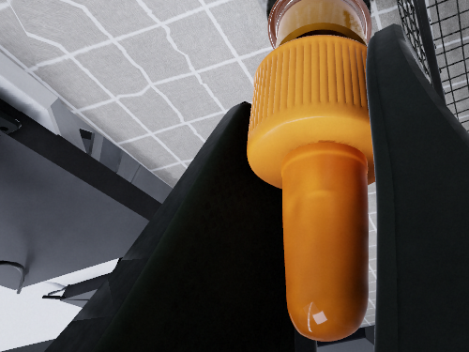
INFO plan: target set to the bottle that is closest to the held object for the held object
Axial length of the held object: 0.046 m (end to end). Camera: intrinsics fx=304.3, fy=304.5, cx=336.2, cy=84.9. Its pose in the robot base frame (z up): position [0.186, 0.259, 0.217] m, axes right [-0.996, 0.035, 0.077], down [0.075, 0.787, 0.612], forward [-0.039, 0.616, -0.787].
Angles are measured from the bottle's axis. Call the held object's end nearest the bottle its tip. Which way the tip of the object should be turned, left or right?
It should be turned to the left.
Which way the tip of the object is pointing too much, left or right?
It points too much to the right.
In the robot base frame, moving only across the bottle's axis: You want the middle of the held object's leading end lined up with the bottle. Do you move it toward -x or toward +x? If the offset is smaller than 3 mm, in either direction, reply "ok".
ok
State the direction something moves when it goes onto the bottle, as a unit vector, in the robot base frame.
[0.00, 0.00, -1.00]
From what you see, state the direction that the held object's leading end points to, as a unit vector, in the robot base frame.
[-0.03, -0.14, -0.99]
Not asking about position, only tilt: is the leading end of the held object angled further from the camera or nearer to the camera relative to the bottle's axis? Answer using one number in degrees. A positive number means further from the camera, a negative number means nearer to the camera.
-8
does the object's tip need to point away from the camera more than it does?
yes
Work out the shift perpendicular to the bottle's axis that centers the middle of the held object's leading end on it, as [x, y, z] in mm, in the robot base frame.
[-0.4, -0.4, 0.0]
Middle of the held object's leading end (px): (322,88)
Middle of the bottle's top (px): (322,66)
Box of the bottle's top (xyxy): [273, 22, 370, 103]
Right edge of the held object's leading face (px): (389,84)
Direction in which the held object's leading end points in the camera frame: [-0.05, -0.72, 0.69]
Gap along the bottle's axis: 8.2 mm
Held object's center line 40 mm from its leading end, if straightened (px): (335,273)
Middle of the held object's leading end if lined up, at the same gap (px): (324,86)
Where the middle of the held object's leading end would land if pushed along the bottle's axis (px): (321,68)
